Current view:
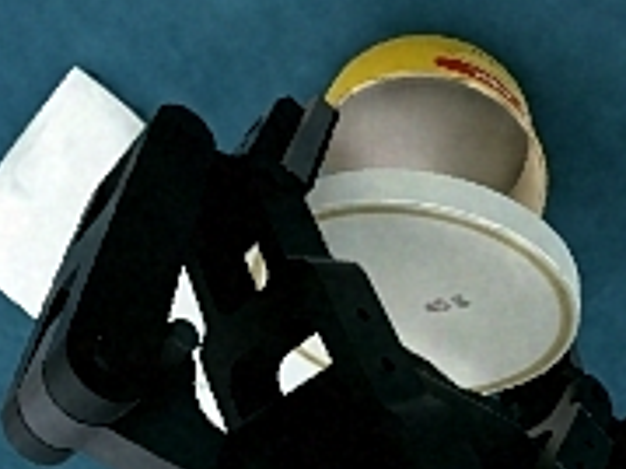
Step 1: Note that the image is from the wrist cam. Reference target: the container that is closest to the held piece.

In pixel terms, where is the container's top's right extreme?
[547, 198]

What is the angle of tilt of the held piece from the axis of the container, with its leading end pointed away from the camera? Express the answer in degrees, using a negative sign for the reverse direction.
-17

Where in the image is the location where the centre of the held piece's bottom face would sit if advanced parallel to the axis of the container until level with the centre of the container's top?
[420, 194]

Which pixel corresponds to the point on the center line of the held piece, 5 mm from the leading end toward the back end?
[410, 304]

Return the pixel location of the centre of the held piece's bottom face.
[413, 286]

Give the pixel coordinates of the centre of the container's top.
[421, 190]
